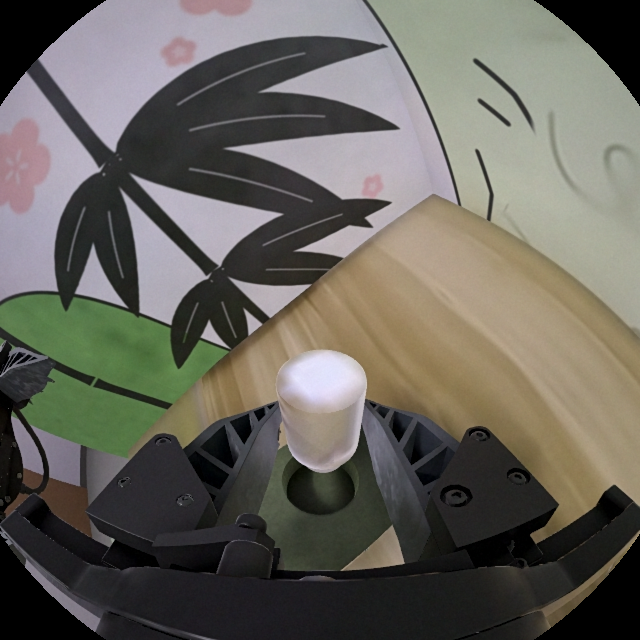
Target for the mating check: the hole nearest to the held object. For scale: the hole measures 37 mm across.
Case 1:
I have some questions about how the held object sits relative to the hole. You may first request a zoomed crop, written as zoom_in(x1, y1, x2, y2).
zoom_in(220, 330, 420, 530)
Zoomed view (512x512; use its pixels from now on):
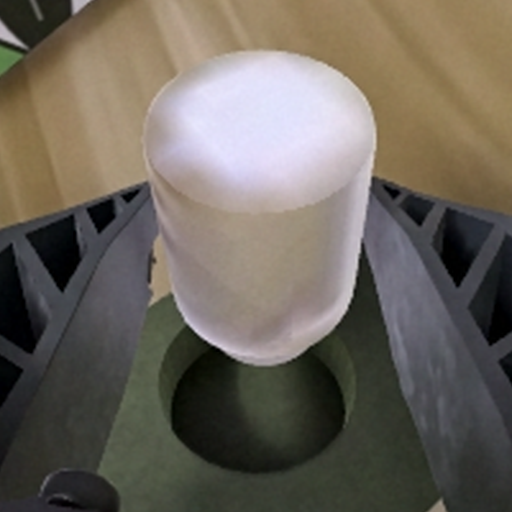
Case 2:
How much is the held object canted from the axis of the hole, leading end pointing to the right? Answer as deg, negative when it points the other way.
1
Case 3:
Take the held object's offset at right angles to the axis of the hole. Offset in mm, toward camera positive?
-13.7 mm
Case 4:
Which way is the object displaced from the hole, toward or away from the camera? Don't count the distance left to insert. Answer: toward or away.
away
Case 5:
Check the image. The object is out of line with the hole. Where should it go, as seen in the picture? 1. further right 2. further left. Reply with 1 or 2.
2
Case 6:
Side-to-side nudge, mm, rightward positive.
-1.6 mm
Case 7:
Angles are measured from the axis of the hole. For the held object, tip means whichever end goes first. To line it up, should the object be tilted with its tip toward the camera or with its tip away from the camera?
Tilt it 4° with its tip away from the camera.
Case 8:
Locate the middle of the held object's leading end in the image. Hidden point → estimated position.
(264, 317)
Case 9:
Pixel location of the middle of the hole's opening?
(256, 381)
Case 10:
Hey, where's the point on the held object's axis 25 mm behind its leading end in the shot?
(262, 247)
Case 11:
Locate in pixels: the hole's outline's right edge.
(355, 377)
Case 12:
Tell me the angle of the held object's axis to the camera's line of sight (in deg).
29
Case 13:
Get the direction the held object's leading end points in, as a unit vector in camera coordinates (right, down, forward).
[0.02, 0.85, 0.53]
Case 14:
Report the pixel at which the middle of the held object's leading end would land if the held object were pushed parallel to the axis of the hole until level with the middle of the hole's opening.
(264, 318)
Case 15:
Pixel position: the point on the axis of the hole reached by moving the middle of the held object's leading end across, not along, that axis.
(256, 380)
